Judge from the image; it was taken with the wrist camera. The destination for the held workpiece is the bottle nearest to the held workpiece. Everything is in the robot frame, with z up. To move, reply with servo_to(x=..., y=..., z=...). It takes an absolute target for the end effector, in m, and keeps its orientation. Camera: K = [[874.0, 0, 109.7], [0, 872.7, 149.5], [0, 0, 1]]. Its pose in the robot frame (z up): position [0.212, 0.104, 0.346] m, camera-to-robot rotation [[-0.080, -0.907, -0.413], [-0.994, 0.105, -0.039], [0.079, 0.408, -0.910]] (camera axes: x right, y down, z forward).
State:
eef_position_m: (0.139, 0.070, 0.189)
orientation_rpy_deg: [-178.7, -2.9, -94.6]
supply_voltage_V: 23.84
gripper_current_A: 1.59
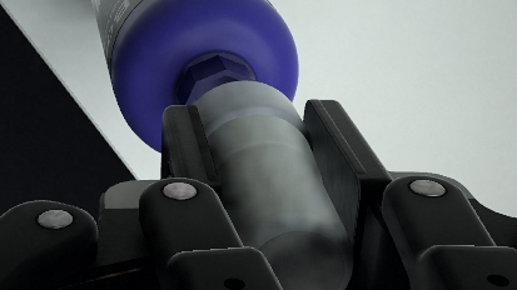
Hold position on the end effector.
servo_to(x=0.139, y=0.070, z=0.189)
